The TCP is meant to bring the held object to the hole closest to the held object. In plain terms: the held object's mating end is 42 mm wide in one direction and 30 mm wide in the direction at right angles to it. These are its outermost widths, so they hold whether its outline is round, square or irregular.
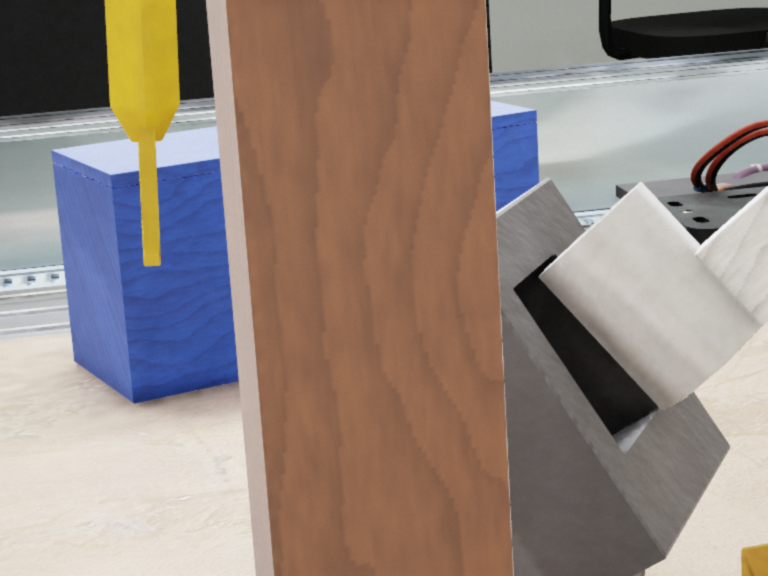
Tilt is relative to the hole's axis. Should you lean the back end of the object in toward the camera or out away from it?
toward
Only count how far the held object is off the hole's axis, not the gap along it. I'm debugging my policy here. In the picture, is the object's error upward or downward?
Upward
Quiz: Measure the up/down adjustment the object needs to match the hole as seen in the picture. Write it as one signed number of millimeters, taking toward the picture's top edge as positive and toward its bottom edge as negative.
-1 mm
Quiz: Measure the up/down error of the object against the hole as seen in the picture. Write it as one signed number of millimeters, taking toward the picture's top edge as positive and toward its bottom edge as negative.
+1 mm
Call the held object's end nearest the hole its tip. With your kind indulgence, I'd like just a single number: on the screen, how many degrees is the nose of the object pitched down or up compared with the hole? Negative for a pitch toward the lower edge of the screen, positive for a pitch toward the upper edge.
-10°
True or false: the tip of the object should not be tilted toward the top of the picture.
False
